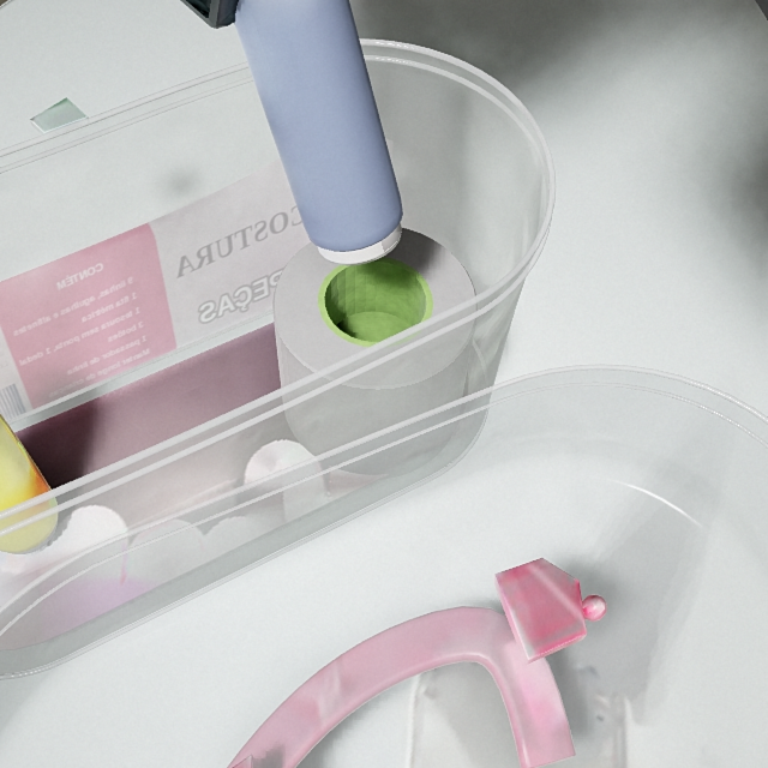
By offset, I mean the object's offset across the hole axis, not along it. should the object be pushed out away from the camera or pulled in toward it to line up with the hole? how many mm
pushed out away from the camera, 6.3 mm
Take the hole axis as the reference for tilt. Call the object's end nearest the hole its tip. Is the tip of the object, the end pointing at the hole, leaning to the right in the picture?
Yes
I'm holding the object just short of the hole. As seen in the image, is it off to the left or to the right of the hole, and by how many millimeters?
To the left, 3.0 mm
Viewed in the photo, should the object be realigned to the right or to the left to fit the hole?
Right
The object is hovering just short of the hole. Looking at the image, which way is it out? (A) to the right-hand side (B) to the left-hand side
B
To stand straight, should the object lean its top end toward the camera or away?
toward
